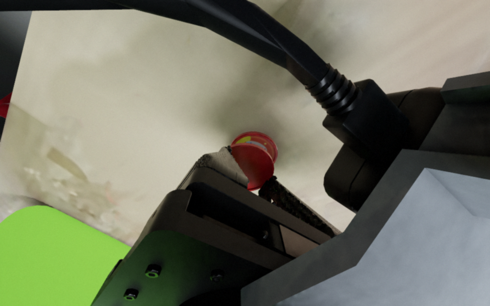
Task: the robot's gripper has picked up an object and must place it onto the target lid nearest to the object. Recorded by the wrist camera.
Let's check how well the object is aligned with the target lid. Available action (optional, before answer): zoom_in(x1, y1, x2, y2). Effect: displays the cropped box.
zoom_in(210, 100, 320, 210)
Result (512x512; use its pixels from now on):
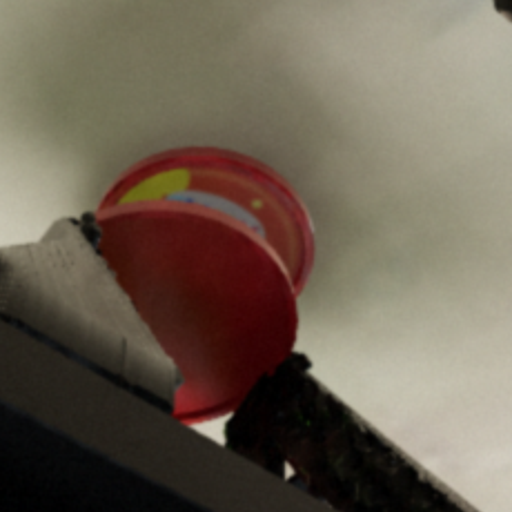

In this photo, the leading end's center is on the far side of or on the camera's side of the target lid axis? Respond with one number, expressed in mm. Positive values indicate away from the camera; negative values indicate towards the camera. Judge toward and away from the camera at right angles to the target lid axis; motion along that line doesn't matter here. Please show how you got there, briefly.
Leading end at (161, 313), target lid at (200, 255)
Gap along the axis ≈ 29.2 mm
Pushed straight on, it lands at (173, 225)
Its miss has a component of 26.8 px towards the camera
Scale that way ≈ 3.7 px/mm
Offset = 26.8 / 3.7 = 7.2 mm
Final answer: -7.2

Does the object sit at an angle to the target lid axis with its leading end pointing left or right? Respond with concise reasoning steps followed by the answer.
Leading end at (161, 313)
10 mm back along its center line: (159, 347)
If it were straight, that would be at (156, 350)
The difference has a component of 3.1 px right
At about 5.63 px/mm, that's 3.1 / 5.63 = 0.6 mm
Its tail end leans asin(0.6 / 10) = 3° that way, so its leading end points left
Final answer: left

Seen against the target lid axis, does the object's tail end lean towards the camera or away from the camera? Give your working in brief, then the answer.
If it were straight, the object would be seen about 41° from end-on
It's seen about 37° from end-on
Its tail end leans 41 - 37 = 4° towards the camera, so its leading end points away from the camera
Final answer: towards
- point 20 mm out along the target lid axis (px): (195, 314)
